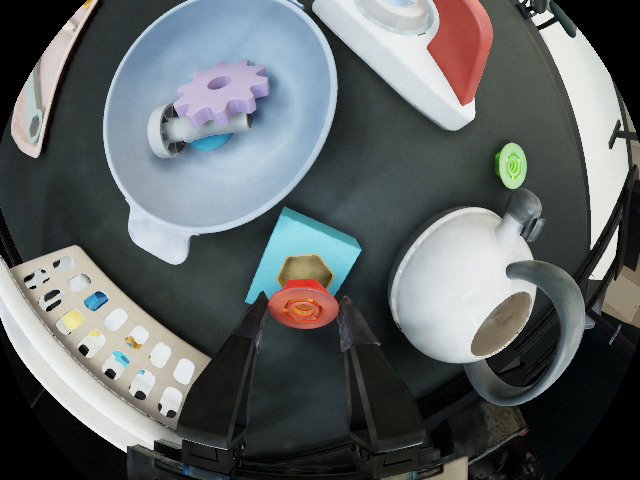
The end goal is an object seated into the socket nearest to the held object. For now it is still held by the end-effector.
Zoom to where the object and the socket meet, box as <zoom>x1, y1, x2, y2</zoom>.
<zoom>260, 230, 360, 330</zoom>
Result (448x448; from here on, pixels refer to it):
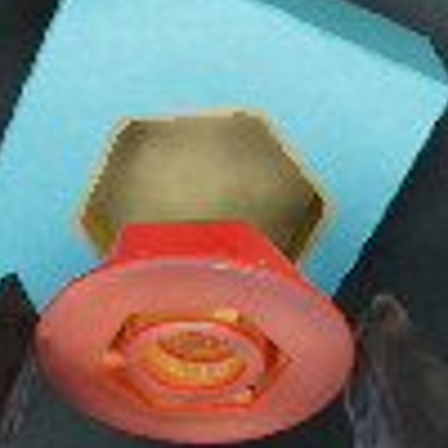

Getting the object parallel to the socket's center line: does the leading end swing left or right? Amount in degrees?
1° left

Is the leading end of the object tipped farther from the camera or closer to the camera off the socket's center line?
closer
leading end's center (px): [197, 284]
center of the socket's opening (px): [202, 215]
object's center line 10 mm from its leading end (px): [194, 349]
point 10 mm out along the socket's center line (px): [200, 253]
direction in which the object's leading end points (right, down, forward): [-0.01, -0.60, 0.80]
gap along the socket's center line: 17.4 mm
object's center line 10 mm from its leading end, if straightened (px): [195, 332]
